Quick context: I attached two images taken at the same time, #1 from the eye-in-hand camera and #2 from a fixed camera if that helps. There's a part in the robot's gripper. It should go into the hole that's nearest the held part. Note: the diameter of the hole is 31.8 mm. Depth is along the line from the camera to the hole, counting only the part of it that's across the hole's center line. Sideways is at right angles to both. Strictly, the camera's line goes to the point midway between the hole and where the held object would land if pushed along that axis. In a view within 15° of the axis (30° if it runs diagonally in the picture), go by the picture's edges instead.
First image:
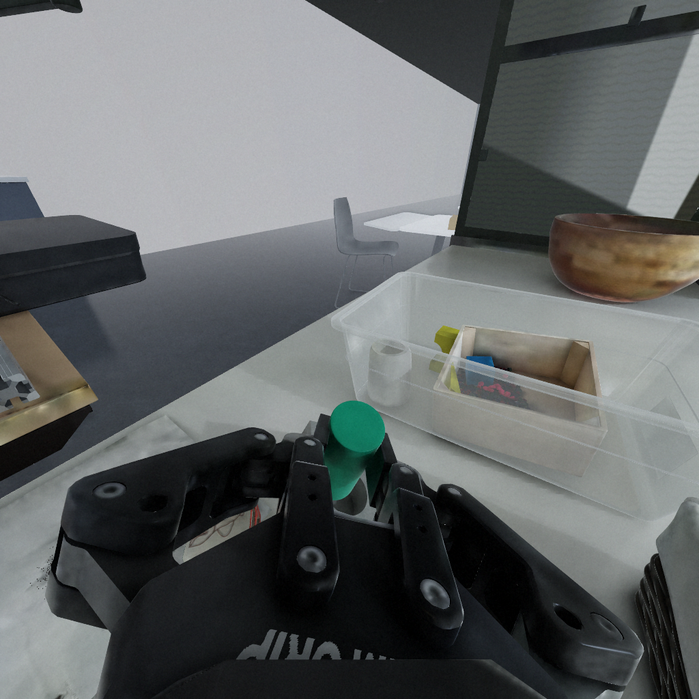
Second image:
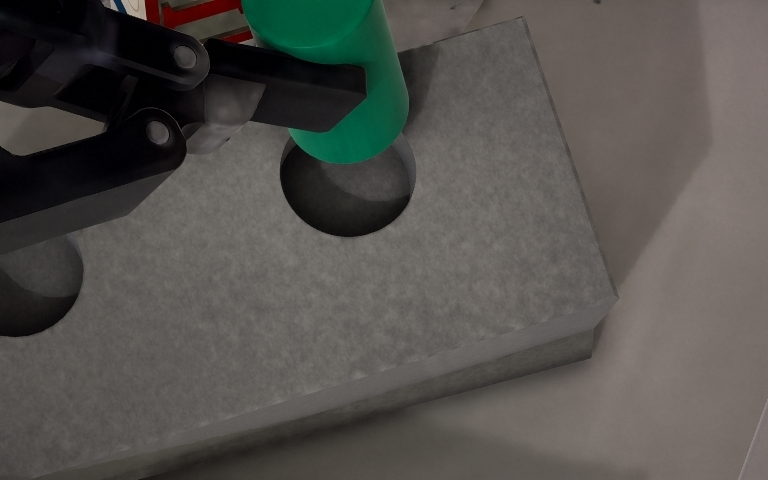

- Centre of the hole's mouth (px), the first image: (346, 489)
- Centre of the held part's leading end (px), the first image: (333, 476)
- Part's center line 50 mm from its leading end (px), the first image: (353, 436)
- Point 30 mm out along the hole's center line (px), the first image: (369, 464)
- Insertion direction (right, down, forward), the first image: [-0.46, 0.75, 0.48]
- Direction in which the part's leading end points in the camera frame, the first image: [-0.25, 0.71, 0.66]
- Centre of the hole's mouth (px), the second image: (348, 171)
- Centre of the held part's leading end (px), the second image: (347, 108)
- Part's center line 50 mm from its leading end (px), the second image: (311, 11)
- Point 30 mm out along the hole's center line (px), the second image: (355, 142)
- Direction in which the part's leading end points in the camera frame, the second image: [0.14, 0.37, 0.92]
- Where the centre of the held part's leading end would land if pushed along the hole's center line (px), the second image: (345, 116)
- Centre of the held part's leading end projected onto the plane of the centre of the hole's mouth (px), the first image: (328, 482)
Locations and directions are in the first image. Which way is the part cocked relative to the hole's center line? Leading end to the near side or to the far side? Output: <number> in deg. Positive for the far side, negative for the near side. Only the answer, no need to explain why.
+16
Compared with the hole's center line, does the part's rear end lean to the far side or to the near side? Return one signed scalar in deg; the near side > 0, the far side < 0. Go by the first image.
+16
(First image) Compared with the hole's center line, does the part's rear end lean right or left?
Left
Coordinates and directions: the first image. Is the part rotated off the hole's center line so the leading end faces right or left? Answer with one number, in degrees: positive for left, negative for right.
-5
